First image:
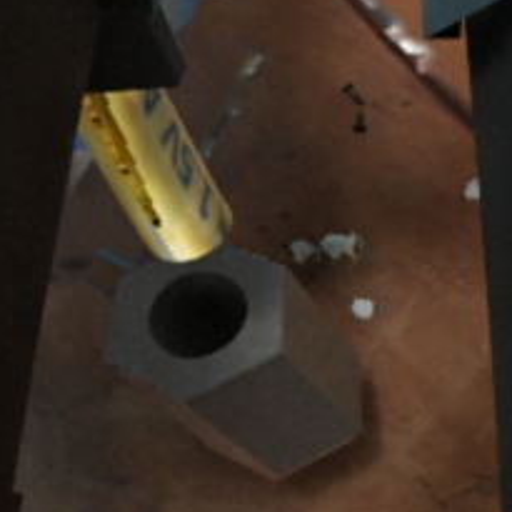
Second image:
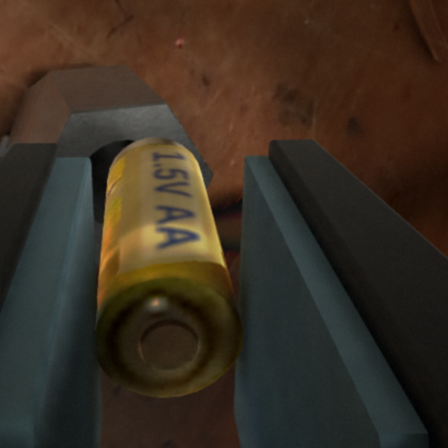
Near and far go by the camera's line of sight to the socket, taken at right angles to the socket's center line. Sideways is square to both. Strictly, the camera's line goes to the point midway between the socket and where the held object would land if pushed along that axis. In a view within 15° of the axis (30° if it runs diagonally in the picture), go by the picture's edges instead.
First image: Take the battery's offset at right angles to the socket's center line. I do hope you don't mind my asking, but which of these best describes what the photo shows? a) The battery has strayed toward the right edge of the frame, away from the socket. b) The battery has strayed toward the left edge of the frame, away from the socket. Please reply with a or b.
a
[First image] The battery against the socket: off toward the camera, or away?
toward the camera
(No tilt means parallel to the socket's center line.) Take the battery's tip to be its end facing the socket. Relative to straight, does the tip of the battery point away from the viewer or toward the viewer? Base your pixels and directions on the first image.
toward
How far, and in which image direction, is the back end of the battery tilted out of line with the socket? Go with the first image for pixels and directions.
6° to the right
